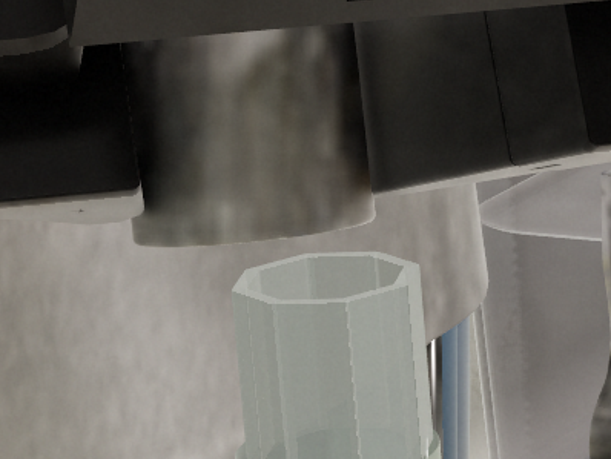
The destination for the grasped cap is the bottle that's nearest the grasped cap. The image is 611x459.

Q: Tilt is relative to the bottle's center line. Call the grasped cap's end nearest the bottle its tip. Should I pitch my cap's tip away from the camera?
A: Yes.
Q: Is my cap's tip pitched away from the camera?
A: No.
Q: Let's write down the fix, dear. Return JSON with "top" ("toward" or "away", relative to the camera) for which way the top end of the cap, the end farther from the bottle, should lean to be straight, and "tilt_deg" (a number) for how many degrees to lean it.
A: {"top": "toward", "tilt_deg": 10}
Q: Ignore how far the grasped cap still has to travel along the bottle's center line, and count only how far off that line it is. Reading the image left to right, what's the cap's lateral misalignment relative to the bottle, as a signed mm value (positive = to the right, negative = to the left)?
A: -6.3 mm
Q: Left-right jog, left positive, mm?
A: -6.3 mm
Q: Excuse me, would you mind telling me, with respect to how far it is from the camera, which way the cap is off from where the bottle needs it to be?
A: Too far from the camera
